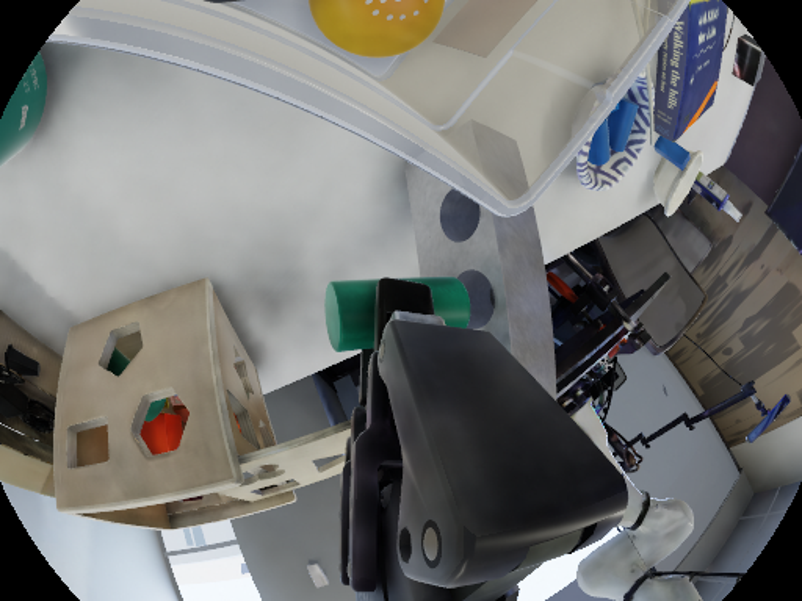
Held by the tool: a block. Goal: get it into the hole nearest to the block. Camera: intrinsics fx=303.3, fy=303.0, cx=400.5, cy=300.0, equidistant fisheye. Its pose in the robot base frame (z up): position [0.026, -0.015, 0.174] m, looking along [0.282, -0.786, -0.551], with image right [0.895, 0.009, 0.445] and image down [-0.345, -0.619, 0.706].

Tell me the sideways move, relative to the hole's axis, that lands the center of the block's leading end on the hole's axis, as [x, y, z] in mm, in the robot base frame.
[0.0, 0.0, -3.0]
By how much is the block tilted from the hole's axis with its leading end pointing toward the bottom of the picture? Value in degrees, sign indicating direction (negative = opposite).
1.7
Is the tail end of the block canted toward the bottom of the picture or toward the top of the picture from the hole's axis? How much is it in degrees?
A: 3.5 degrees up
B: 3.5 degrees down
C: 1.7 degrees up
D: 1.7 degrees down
C
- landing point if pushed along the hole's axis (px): [474, 303]
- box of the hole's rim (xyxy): [451, 269, 494, 329]
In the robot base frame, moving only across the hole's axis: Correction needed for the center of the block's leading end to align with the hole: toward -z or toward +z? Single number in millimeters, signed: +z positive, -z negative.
-3.0
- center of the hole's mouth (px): [471, 299]
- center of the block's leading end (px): [452, 306]
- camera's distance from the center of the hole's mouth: 16.4 cm
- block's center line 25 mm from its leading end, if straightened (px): [412, 312]
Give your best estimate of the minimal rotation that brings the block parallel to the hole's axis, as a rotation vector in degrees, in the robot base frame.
[3, 6, -6]
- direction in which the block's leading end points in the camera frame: [0.90, -0.07, 0.43]
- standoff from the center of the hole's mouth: 16.4 mm
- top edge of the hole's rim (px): [467, 270]
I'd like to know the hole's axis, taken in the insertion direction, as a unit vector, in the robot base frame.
[0.93, -0.38, 0.00]
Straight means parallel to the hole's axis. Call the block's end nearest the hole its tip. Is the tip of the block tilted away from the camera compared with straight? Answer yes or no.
no
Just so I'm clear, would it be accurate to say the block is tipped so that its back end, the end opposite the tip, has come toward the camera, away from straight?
No
